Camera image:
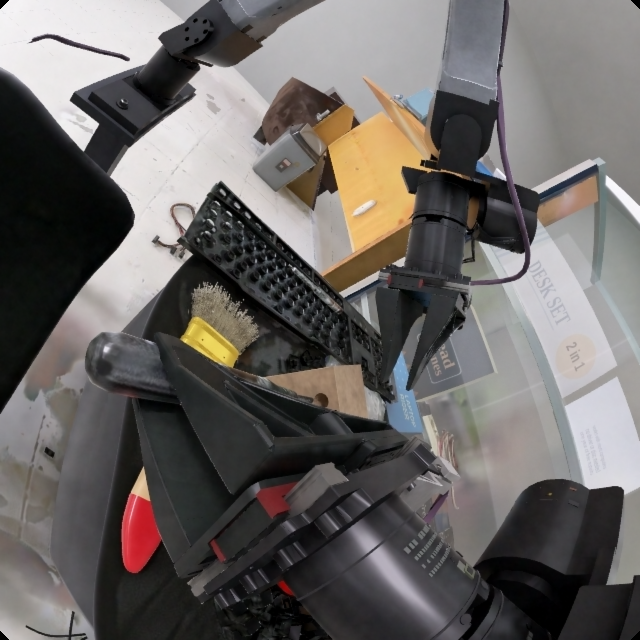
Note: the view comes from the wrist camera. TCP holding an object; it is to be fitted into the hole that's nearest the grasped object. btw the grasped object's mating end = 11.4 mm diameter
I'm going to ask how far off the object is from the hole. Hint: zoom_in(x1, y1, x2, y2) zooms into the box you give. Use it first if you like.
zoom_in(260, 340, 360, 440)
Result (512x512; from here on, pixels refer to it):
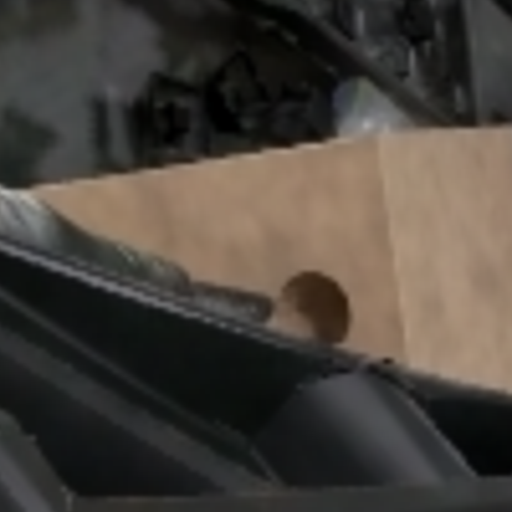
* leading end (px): (262, 308)
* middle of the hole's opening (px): (313, 314)
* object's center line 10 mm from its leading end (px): (221, 303)
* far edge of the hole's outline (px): (277, 321)
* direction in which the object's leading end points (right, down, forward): [0.52, 0.29, 0.80]
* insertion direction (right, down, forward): [0.53, 0.11, 0.84]
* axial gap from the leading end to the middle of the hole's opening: 12.0 mm
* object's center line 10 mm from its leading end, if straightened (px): (220, 316)
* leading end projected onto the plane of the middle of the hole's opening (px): (307, 299)
